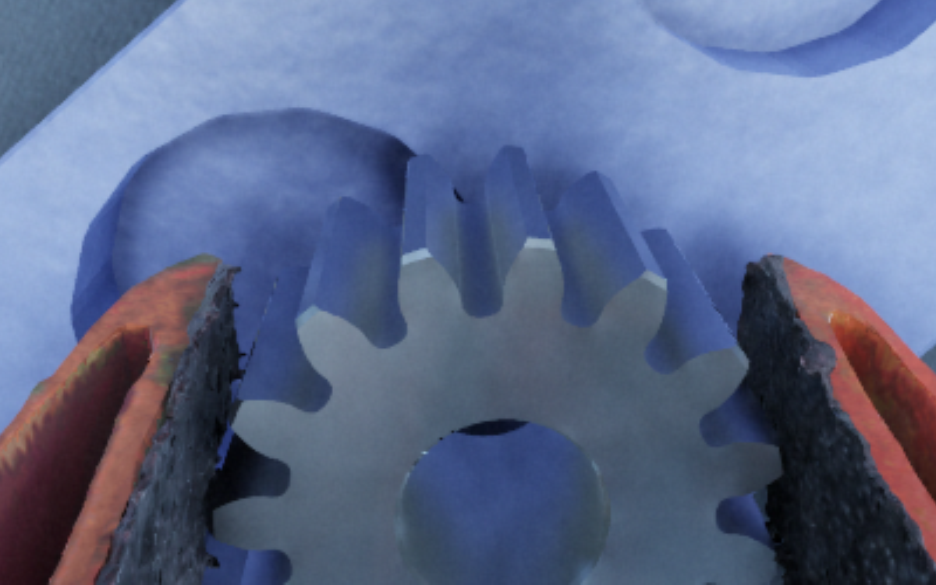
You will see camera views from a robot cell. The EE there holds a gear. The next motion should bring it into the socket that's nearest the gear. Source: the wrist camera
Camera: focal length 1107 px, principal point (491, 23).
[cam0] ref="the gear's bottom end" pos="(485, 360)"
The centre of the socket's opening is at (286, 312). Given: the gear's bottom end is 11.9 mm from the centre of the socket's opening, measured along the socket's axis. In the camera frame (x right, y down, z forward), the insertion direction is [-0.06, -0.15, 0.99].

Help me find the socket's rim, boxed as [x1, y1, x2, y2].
[73, 108, 494, 505]

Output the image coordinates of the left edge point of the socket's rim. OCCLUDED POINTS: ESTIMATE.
(71, 296)

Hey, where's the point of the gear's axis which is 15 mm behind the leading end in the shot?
(494, 444)

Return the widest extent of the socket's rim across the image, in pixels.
422 px

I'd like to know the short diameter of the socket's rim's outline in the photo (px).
397 px

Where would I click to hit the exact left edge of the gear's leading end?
(260, 342)

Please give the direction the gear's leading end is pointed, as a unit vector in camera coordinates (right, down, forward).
[-0.05, -0.16, 0.99]

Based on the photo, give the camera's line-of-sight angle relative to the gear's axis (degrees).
26°

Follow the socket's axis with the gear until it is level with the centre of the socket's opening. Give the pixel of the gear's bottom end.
(479, 309)

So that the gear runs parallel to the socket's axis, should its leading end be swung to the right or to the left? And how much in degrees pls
0°

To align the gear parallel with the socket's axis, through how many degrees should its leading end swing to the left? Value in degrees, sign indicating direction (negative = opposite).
0
